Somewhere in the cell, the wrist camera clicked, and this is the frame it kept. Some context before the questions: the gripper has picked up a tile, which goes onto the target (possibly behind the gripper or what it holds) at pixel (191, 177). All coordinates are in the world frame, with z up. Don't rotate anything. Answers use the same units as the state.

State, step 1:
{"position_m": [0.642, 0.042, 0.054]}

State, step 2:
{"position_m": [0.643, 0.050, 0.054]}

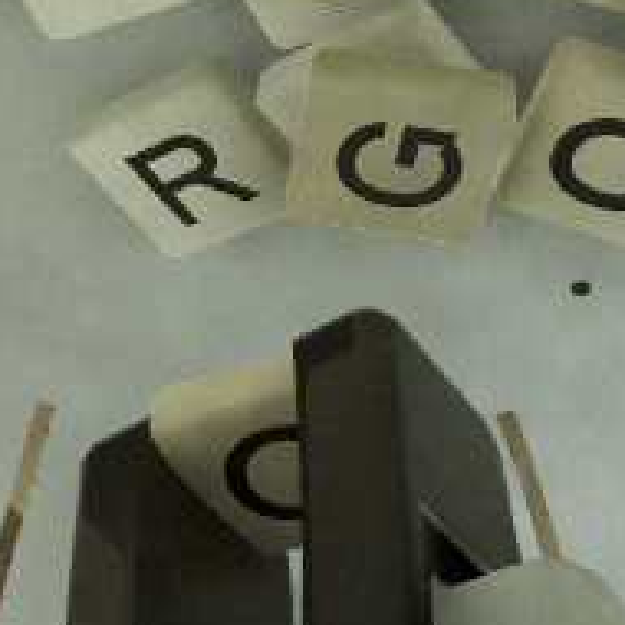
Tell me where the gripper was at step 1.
[0.642, 0.042, 0.054]
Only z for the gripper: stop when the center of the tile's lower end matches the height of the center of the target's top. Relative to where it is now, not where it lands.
[0.000, 0.000, -0.029]
